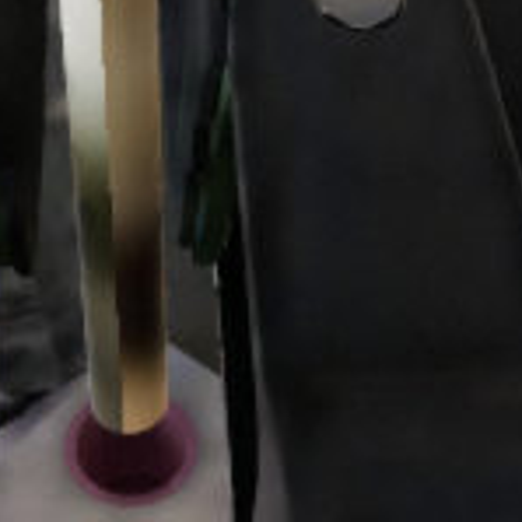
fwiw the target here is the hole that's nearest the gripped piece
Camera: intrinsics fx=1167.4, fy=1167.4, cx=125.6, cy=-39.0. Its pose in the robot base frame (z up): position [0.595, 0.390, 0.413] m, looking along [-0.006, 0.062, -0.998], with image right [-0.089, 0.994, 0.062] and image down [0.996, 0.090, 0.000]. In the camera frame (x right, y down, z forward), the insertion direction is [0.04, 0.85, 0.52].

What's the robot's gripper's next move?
It's lined up and straight, so push it straight in.
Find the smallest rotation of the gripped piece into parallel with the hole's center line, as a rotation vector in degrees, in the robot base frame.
[0, 2, 1]
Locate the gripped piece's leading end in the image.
[129, 401]
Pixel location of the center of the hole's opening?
[131, 444]
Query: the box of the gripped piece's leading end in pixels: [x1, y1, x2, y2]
[90, 369, 168, 434]
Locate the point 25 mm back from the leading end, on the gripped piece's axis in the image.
[121, 237]
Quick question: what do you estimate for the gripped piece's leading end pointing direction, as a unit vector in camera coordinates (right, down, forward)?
[0.03, 0.87, 0.50]
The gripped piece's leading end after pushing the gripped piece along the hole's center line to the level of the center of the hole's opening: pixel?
[132, 444]
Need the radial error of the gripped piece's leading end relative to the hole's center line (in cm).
0.02 cm
